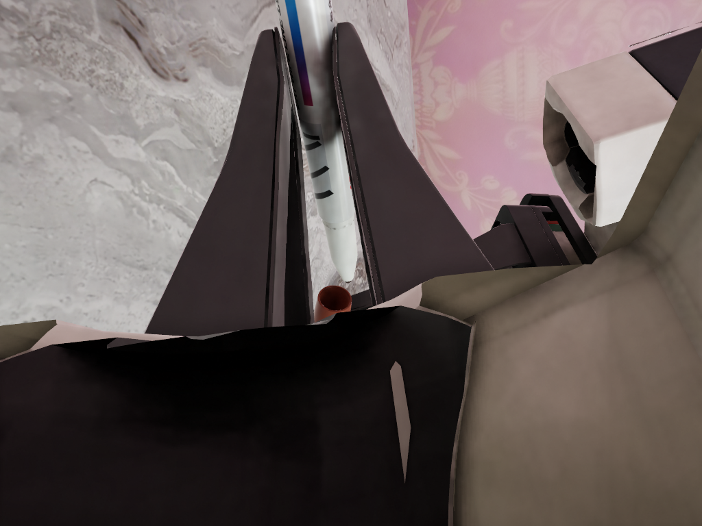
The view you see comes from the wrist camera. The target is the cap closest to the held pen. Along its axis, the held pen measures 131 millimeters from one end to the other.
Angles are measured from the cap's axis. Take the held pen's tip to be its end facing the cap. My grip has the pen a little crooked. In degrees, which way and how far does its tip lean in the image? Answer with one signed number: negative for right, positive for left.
-12.9°
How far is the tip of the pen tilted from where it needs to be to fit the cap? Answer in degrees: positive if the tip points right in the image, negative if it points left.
+12.9°
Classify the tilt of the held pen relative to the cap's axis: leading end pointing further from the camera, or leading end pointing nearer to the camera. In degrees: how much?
further, 5.8 degrees
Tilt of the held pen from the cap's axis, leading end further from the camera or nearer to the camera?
further
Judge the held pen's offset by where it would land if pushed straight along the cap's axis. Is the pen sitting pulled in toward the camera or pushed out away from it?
Pushed out away from the camera, 3 mm.
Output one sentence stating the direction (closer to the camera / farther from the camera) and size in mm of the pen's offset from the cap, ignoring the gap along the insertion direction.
The pen is 3 mm farther from the camera.
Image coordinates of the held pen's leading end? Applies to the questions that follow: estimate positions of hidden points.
(348, 282)
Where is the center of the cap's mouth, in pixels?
(334, 298)
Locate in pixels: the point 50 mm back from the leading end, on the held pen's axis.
(328, 154)
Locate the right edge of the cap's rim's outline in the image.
(349, 301)
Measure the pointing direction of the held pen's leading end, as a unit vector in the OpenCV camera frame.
[0.09, 0.63, 0.77]
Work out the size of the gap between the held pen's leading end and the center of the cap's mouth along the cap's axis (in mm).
5 mm
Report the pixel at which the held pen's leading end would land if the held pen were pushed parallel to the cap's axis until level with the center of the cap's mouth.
(346, 292)
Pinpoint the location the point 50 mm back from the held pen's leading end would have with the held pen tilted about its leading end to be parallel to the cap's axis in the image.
(377, 147)
